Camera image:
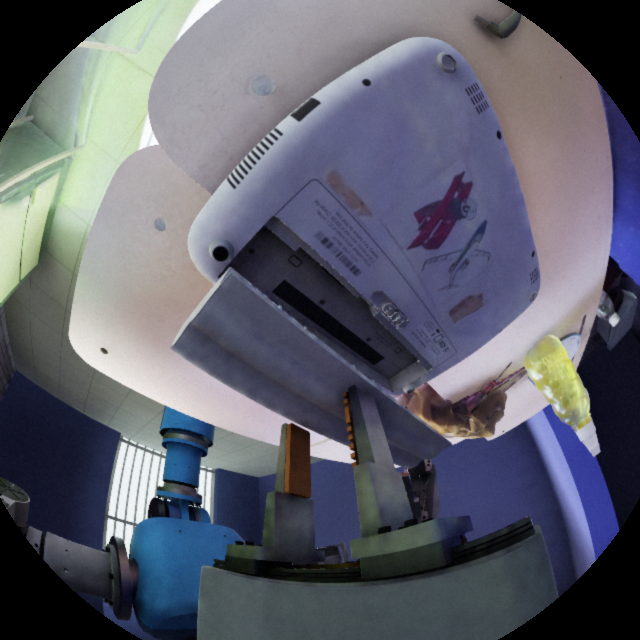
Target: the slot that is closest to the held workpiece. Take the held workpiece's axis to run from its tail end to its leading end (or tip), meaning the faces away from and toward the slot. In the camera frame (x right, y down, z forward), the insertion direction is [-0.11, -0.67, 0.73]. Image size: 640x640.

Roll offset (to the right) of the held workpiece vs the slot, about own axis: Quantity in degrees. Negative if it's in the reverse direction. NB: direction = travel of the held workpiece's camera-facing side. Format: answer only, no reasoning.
0.8
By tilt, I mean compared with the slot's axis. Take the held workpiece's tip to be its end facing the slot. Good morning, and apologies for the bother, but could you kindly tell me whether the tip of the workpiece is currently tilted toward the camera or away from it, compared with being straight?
Away
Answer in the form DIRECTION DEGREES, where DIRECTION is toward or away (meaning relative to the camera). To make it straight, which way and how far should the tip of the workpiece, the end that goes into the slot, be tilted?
toward 7.7
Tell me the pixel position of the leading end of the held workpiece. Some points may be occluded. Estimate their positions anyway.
(350, 400)
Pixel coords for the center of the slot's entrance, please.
(356, 335)
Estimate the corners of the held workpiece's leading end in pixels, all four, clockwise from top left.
(230, 265), (437, 430), (398, 450), (183, 324)
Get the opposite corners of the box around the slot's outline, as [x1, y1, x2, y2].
[217, 214, 434, 392]
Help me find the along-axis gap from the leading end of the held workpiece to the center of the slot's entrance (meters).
0.0512 m
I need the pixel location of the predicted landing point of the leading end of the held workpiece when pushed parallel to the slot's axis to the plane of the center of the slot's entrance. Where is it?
(337, 339)
